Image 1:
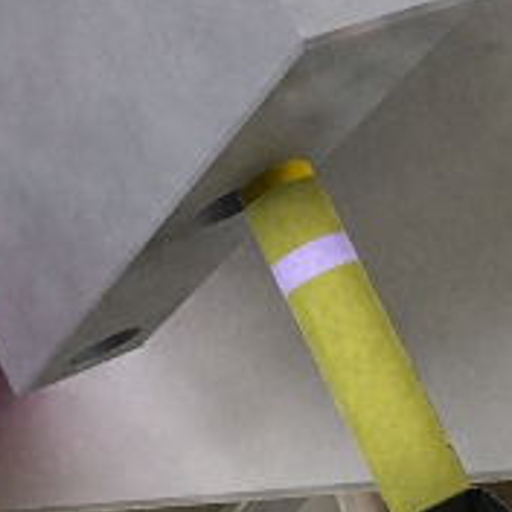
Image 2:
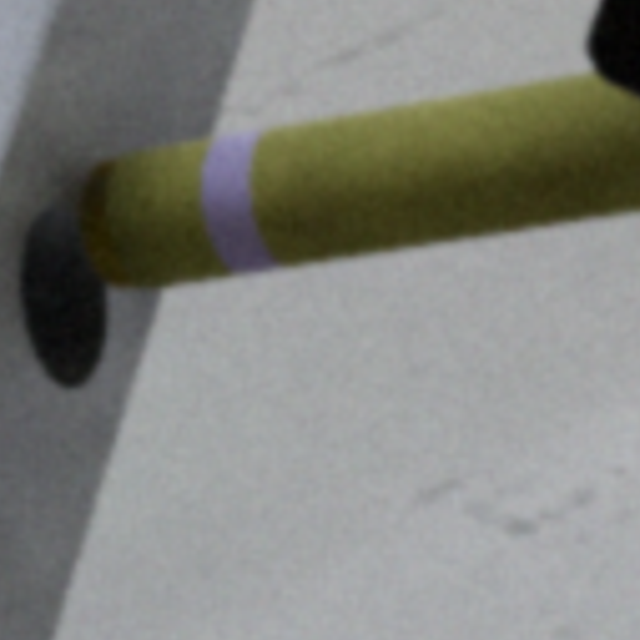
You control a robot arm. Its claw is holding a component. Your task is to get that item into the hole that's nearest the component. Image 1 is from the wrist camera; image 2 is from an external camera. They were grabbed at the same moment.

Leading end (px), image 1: (272, 176)
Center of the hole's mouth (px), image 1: (236, 202)
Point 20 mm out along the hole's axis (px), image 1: (329, 380)
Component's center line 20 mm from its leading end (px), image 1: (364, 363)
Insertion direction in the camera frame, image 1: [-0.47, -0.87, 0.12]
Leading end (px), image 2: (107, 226)
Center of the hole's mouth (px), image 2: (64, 296)
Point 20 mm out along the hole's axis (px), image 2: (388, 257)
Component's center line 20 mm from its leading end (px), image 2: (423, 173)
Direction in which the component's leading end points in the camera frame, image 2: [-0.87, 0.11, 0.48]
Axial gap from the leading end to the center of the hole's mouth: 1 mm
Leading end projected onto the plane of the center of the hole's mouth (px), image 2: (99, 227)
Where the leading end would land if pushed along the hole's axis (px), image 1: (269, 172)
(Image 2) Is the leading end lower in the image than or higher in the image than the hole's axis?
Higher
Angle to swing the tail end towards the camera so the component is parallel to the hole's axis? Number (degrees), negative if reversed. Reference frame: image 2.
-1.1
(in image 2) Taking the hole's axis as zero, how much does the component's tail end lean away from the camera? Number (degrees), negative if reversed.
-1.1
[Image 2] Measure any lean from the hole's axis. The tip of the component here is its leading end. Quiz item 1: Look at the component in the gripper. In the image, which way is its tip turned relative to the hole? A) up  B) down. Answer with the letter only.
B
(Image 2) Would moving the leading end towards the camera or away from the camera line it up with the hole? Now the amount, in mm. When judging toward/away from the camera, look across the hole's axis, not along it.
5 mm towards
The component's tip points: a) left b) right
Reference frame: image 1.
b
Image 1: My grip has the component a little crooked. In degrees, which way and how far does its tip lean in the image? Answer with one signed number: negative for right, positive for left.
-1.6°
